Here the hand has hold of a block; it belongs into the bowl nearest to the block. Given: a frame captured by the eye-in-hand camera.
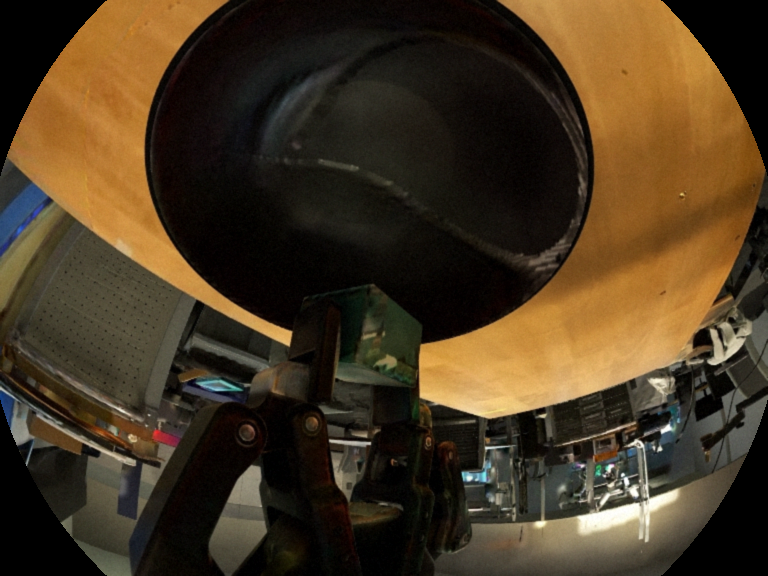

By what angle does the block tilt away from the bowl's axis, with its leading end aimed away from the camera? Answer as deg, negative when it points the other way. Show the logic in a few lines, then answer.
If it were straight, the block would be seen about 59° from end-on
It's seen about 68° from end-on
Its back end leans 68 - 59 = 9° away from the camera, so its leading end points towards the camera
So: -9
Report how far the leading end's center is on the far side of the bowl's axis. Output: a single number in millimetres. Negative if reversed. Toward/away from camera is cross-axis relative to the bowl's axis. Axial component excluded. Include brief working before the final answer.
Leading end at (363, 310), bowl at (353, 243)
Gap along the axis ≈ 6.4 mm
Pushed straight in, it lands at (364, 298)
Its miss has a component of 52.6 px away from the camera
Scale that way ≈ 1.57 px/mm
Offset = 52.6 / 1.57 = 33.5 mm
So: +33.5
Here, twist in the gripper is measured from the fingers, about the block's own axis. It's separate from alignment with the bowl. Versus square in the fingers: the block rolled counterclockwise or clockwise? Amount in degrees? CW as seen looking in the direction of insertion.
clockwise, 8 deg
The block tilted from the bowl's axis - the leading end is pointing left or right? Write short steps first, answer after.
Leading end at (363, 310)
20 mm back along its center line: (352, 354)
If it were straight, that would be at (358, 353)
The difference has a component of 5.5 px left
At about 2.48 px/mm, that's 5.5 / 2.48 = 2.2 mm
Its back end leans asin(2.2 / 20) = 6° that way, so its leading end points right
So: right
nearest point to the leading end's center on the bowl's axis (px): (350, 256)
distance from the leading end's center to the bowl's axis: 34.2 mm
